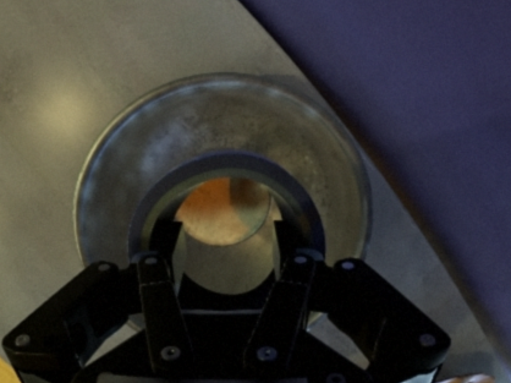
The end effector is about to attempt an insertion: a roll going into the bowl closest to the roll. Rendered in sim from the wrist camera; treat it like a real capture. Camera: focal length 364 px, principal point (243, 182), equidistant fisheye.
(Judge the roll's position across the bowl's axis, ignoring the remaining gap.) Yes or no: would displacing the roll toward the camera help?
No

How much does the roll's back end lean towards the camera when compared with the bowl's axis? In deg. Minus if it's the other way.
5

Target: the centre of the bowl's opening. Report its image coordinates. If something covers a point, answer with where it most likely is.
(226, 235)

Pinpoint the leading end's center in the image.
(228, 241)

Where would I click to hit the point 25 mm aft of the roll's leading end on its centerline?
(230, 258)

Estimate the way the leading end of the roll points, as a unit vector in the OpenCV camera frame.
[-0.08, -0.16, 0.98]

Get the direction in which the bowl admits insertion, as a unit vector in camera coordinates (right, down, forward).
[-0.09, -0.24, 0.97]

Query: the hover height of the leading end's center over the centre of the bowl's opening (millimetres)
33.6 mm

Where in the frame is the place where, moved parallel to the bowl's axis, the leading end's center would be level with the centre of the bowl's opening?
(225, 220)

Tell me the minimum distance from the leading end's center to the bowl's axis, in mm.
10.2 mm
